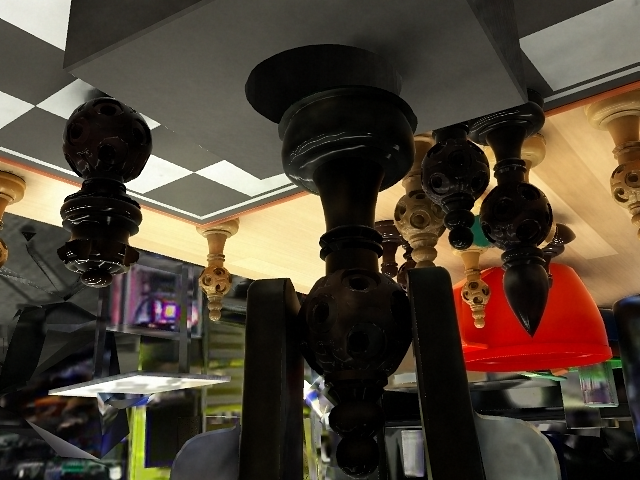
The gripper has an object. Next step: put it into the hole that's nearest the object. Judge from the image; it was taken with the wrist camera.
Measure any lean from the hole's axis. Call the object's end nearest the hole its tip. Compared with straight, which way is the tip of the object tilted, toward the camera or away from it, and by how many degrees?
Away from the camera, 5°

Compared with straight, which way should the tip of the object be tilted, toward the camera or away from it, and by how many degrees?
Toward the camera, 5°

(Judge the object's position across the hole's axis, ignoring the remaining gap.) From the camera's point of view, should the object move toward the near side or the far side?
Toward the far side.

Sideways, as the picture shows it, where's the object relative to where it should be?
Too far right

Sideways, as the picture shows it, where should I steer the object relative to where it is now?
Further left
